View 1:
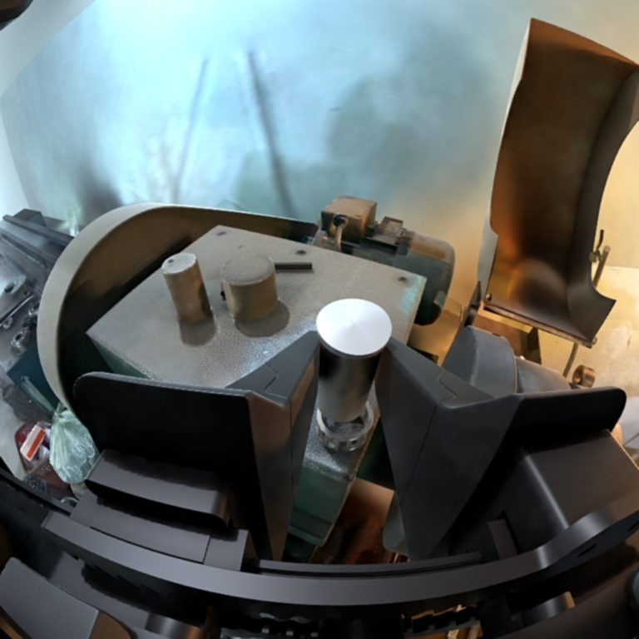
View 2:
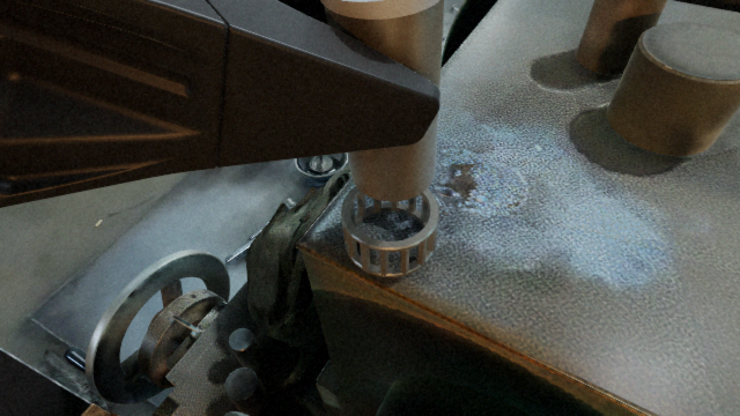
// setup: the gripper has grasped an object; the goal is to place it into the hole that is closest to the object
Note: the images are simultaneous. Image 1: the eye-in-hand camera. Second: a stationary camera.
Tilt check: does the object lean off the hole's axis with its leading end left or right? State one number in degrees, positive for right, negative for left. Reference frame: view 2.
2
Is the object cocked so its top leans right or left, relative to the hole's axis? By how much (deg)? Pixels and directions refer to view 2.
Left, 2°
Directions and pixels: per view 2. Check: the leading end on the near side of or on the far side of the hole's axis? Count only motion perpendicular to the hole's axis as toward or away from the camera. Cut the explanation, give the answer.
Far side
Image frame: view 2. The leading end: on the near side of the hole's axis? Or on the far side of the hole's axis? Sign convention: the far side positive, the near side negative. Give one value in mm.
2
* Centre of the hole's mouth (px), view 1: [345, 414]
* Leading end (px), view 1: [340, 400]
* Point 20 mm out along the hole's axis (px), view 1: [349, 389]
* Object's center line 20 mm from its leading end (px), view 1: [345, 373]
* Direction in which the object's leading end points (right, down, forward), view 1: [-0.03, 0.68, 0.73]
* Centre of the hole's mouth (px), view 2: [390, 208]
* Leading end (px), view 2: [393, 171]
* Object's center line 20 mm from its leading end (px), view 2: [389, 102]
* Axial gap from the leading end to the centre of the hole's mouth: 11 mm
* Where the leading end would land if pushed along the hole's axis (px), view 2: [393, 201]
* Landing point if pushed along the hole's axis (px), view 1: [339, 413]
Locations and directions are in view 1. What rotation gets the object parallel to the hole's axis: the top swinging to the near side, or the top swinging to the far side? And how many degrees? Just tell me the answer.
Far side, 2°
